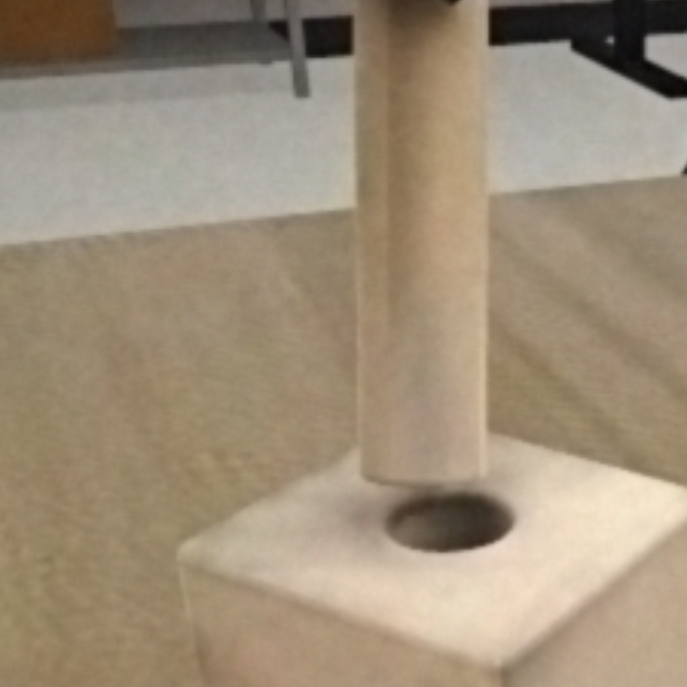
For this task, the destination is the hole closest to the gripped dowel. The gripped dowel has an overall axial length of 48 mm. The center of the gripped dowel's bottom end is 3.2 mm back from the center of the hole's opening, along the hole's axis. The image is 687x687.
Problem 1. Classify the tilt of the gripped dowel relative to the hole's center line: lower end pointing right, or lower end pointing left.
left

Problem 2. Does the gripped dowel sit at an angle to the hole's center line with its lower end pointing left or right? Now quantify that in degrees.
4° left

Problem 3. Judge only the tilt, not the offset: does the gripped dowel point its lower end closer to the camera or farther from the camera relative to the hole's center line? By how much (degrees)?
18° closer

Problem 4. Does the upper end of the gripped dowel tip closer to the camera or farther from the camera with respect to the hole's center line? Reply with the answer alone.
farther
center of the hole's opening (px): (450, 518)
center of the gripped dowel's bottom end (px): (423, 479)
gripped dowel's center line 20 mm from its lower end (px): (421, 203)
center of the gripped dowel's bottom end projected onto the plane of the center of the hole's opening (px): (426, 517)
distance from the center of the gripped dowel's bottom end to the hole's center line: 1.8 mm
